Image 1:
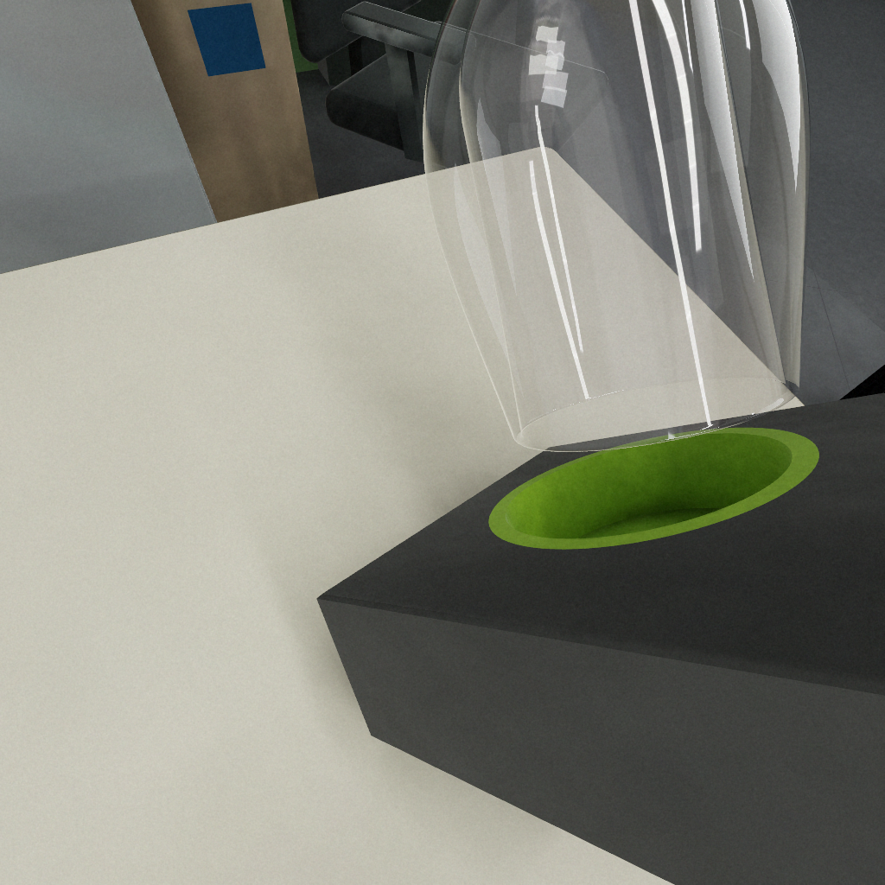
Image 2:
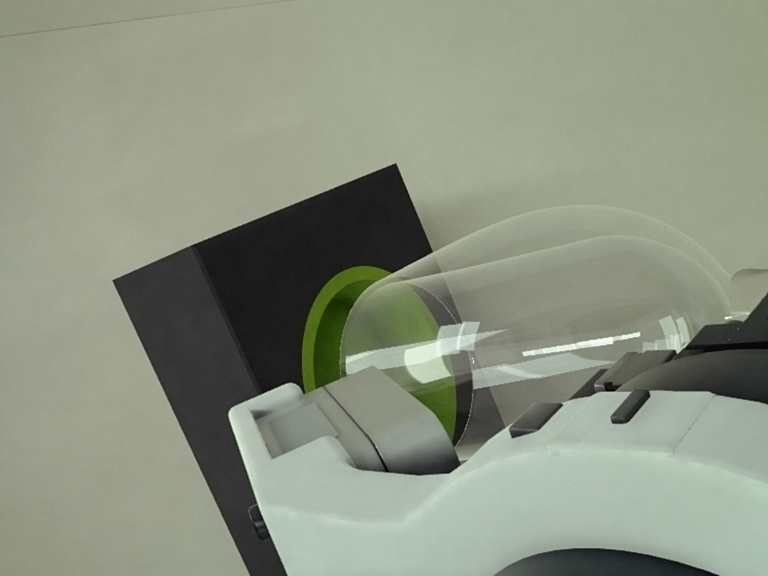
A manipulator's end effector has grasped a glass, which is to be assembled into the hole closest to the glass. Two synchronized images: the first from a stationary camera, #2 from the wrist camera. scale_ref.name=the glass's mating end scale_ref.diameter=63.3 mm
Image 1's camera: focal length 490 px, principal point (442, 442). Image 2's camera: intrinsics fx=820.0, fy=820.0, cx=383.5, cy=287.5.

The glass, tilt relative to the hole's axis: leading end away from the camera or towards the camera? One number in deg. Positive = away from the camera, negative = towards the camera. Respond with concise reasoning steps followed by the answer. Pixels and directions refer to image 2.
If it were straight, the glass would be seen about 52° from end-on
It's seen about 47° from end-on
Its rear end leans 52 - 47 = 5° towards the camera, so its leading end points away from the camera
So: 5
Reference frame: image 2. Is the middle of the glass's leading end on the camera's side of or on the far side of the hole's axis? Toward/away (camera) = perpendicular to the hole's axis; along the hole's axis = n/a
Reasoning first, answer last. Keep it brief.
Image 2: leading end at (412, 372), hole at (386, 378)
Image 1: leading end at (641, 411), hole at (632, 478)
Let g be the gap along the axis, d the offset away from image 2's camera, and s the offset downward in image 2
s ≈ -0.1 mm
In image 2 it looks 7.5 mm out along the axis: 0.77 g + 0.63 d = 7.5
In image 1 it looks 5.8 mm across the axis (right is positive): -0.73 d + 0.69 s = 5.8
Solving: g = 16.3 mm, d = -8.0 mm
So: camera's side
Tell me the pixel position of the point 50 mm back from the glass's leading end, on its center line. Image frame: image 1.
(596, 174)
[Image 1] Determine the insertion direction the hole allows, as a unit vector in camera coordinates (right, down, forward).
[0.33, 0.94, 0.12]
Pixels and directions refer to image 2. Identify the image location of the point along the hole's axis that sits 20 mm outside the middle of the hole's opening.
(437, 367)
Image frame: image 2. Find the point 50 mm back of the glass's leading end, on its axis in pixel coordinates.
(556, 346)
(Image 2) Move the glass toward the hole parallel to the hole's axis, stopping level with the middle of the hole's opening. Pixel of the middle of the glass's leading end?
(370, 382)
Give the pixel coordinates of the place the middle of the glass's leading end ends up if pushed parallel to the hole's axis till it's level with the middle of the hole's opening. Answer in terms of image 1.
(661, 479)
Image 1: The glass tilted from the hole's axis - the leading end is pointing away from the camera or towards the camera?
away
